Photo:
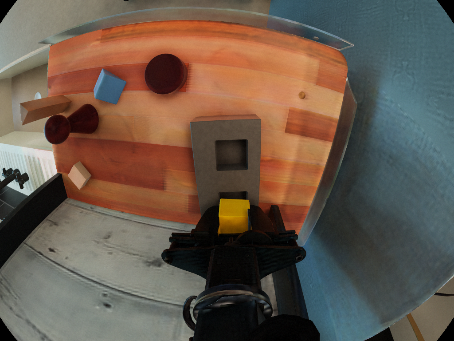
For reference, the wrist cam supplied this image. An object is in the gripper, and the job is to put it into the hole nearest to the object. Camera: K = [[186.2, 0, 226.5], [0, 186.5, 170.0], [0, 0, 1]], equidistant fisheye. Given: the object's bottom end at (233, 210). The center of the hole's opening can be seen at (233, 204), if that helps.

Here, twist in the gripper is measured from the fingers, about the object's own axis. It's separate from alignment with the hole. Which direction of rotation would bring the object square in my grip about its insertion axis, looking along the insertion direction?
Counterclockwise

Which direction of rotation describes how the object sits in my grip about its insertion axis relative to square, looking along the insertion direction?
Clockwise

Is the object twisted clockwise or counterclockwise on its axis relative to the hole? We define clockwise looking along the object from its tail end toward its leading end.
Clockwise

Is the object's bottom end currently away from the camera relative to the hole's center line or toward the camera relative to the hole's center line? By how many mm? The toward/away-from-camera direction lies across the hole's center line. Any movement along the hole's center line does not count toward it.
Away, 4.4 mm

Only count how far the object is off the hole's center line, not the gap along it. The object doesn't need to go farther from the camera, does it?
No, it doesn't.

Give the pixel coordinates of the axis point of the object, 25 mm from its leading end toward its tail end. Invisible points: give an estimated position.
(234, 226)

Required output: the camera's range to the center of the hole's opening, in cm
19.2 cm

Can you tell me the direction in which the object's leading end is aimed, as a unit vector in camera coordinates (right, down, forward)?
[0.02, -0.42, 0.91]

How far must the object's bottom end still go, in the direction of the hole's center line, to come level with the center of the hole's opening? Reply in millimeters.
5.0 mm

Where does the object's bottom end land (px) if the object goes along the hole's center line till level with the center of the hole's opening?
(233, 207)

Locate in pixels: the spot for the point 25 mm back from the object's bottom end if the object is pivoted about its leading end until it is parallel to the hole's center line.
(234, 226)

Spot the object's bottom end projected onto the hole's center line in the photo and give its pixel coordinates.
(233, 206)
